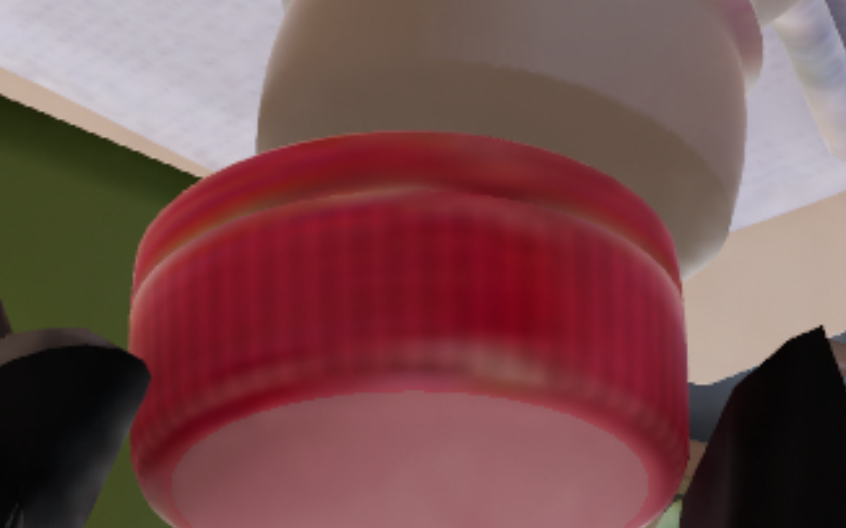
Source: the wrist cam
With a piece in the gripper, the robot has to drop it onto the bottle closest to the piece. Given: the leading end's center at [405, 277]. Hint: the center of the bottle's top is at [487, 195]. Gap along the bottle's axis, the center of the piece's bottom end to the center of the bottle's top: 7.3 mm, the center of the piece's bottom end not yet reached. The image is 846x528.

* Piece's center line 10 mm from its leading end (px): [407, 397]
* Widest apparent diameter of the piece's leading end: 541 px
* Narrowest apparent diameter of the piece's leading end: 268 px
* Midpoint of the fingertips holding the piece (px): [409, 368]
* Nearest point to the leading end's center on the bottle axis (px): [472, 279]
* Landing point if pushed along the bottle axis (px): [421, 195]
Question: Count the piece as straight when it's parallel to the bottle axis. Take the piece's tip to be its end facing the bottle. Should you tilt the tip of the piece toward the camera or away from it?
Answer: toward
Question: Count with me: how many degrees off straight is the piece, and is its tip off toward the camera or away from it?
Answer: 4 degrees, away from the camera.
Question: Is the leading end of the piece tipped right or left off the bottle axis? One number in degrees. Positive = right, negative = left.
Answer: -11
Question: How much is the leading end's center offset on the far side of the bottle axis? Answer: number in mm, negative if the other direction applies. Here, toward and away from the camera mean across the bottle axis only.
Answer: 2.0
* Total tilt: 12°
